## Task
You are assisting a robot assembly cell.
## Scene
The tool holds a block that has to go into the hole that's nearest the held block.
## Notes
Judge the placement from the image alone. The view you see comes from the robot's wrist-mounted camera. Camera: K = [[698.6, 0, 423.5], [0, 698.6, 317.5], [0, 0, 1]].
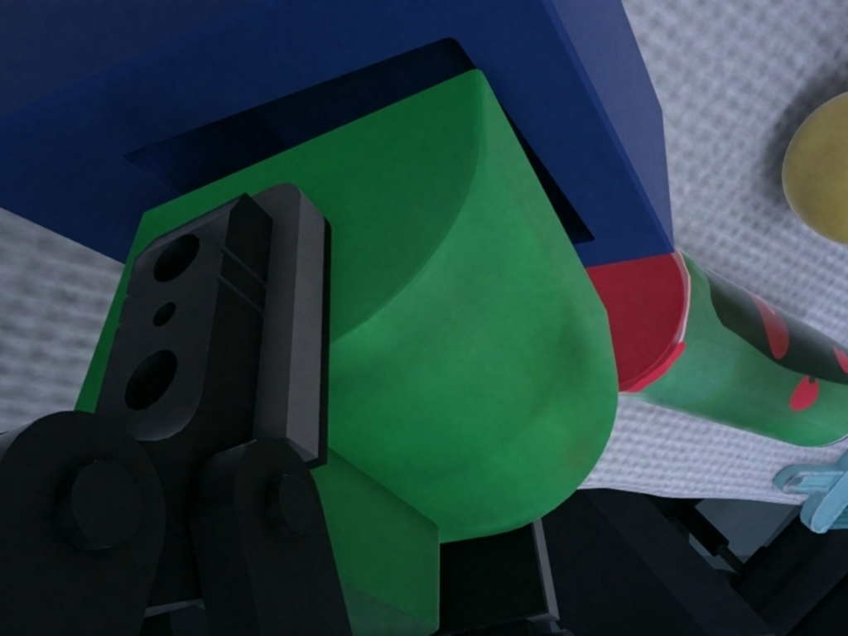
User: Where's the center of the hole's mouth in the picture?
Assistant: x=378, y=201

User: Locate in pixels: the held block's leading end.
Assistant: x=392, y=268

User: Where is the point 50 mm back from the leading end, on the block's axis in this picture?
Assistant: x=376, y=542

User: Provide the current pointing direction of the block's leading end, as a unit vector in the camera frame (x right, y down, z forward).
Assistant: [0.02, -0.81, 0.59]

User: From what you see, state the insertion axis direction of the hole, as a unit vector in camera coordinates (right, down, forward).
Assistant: [0.04, -0.94, 0.35]

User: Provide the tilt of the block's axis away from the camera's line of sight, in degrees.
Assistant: 50 degrees

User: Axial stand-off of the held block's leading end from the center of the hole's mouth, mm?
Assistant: 13.0 mm

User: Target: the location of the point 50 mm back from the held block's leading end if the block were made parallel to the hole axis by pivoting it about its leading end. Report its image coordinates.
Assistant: x=374, y=559

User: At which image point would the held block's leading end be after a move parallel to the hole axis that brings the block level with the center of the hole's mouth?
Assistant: x=396, y=205

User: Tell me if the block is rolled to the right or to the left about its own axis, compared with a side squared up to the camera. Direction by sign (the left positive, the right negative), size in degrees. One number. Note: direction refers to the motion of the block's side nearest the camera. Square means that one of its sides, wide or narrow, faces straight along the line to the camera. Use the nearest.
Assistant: 32

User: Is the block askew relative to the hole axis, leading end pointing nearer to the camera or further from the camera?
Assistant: Further

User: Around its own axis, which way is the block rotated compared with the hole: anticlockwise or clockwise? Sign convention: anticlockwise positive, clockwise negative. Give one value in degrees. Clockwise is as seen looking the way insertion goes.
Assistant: -1
